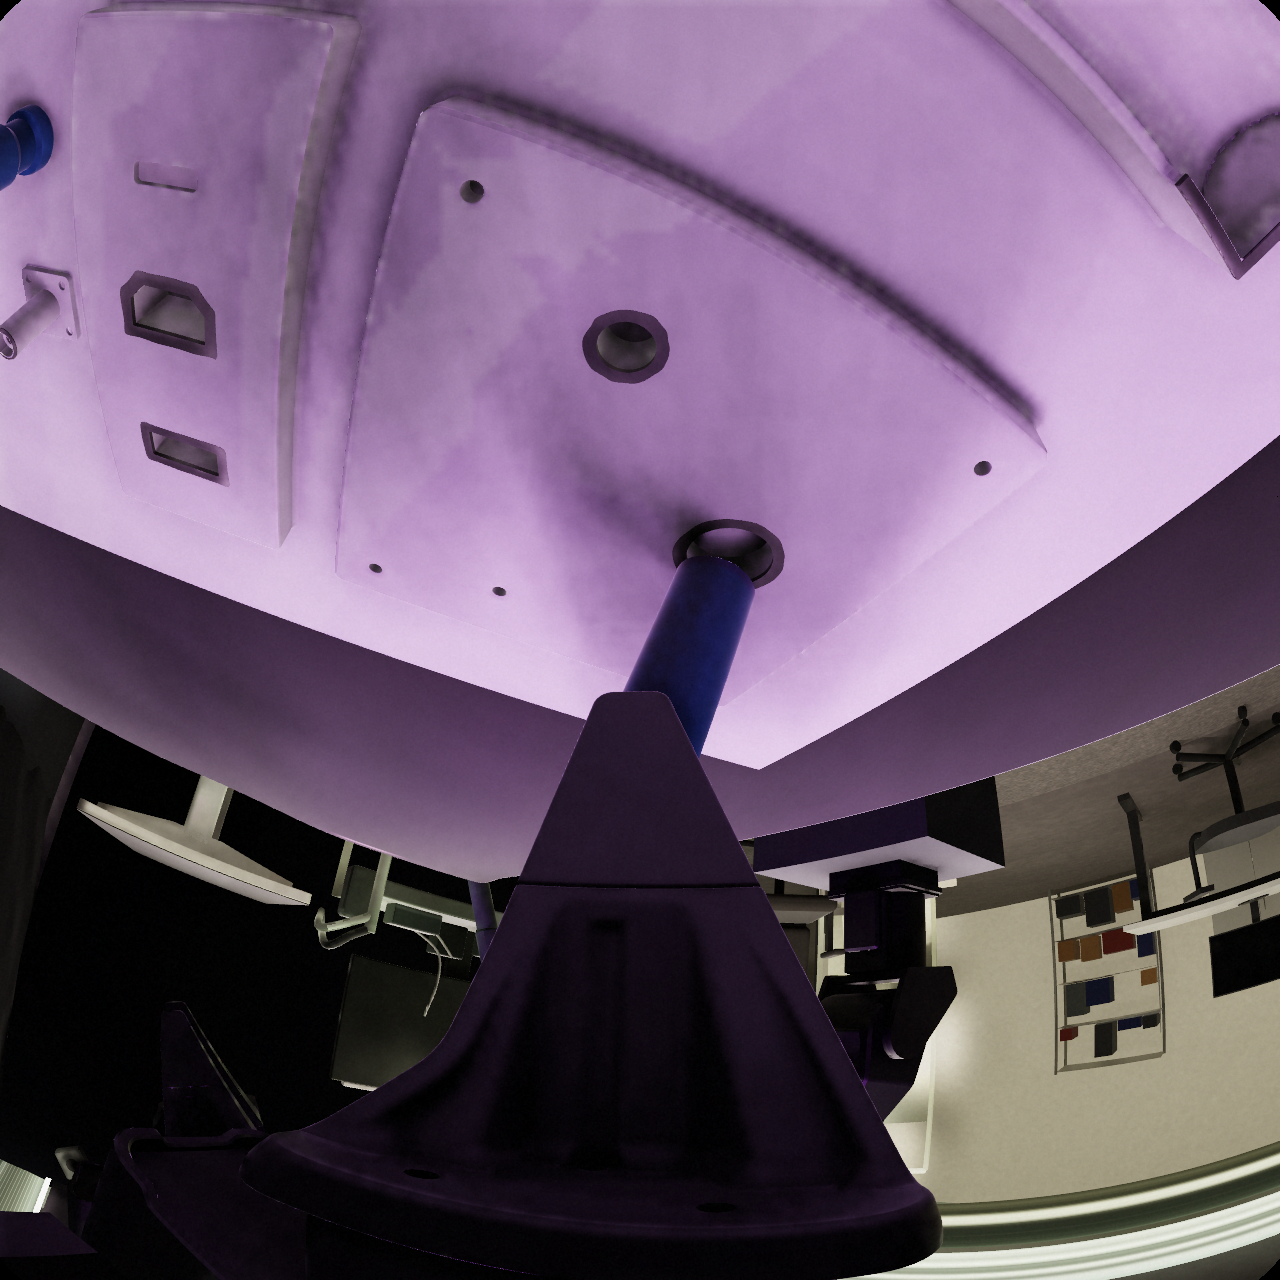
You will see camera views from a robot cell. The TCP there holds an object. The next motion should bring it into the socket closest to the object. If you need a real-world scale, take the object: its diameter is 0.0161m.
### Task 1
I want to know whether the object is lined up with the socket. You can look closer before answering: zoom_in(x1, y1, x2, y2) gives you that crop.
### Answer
zoom_in(610, 500, 880, 770)
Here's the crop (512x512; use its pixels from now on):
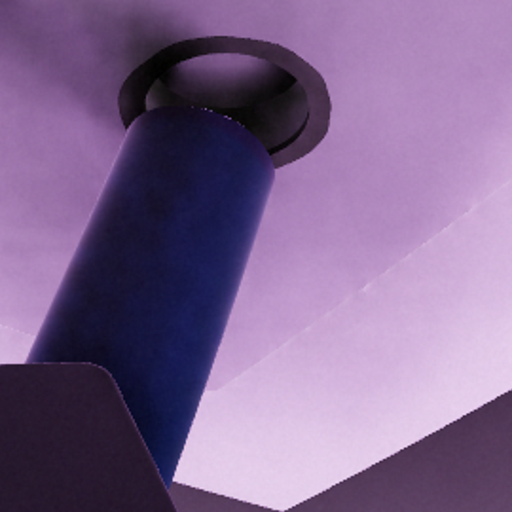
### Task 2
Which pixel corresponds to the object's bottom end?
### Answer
(200, 157)
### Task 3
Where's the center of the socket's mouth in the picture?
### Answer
(227, 110)
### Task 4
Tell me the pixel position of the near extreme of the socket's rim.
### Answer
(229, 52)
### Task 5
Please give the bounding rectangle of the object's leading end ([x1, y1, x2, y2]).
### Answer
[127, 102, 275, 209]
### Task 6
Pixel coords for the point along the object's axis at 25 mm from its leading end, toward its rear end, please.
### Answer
(122, 357)
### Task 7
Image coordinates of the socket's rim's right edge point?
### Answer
(310, 113)
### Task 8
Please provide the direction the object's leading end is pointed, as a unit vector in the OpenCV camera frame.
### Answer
[0.35, -0.78, 0.52]
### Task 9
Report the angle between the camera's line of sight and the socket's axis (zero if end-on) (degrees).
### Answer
49 deg
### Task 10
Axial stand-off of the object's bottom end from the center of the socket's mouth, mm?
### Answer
4.3 mm
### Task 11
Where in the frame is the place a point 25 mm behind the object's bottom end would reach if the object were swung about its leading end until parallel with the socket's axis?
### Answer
(191, 371)
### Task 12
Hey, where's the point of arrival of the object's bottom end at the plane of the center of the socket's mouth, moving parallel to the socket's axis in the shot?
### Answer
(201, 126)
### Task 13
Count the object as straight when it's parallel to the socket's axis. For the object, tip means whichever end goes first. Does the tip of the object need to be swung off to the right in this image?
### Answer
No.
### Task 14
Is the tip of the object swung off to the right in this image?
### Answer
Yes.
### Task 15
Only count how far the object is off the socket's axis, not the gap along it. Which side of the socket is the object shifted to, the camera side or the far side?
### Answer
The far side, 2.5 mm.
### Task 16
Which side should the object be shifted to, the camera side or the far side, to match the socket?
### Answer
The camera side, 2.5 mm.
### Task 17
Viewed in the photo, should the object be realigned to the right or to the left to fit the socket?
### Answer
Right
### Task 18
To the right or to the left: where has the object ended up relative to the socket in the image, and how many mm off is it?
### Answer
To the left, 2.7 mm
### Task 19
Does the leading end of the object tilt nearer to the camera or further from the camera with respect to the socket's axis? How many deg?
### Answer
further, 2 deg
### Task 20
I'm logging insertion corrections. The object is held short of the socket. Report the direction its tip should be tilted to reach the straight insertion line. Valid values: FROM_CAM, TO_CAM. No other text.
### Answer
TO_CAM
